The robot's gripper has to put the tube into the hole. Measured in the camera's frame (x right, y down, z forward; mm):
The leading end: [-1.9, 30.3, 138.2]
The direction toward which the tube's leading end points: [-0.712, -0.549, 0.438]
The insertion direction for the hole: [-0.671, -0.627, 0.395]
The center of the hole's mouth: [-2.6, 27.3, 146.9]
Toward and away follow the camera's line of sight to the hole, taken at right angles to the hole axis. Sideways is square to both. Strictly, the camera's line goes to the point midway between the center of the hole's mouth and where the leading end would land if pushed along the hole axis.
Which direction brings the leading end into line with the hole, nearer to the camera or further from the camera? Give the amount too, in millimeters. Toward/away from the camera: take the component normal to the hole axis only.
Further, 6.7 mm
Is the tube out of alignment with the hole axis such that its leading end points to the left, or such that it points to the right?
Left
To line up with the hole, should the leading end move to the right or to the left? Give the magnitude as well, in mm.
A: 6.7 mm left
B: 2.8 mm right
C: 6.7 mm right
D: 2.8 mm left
B
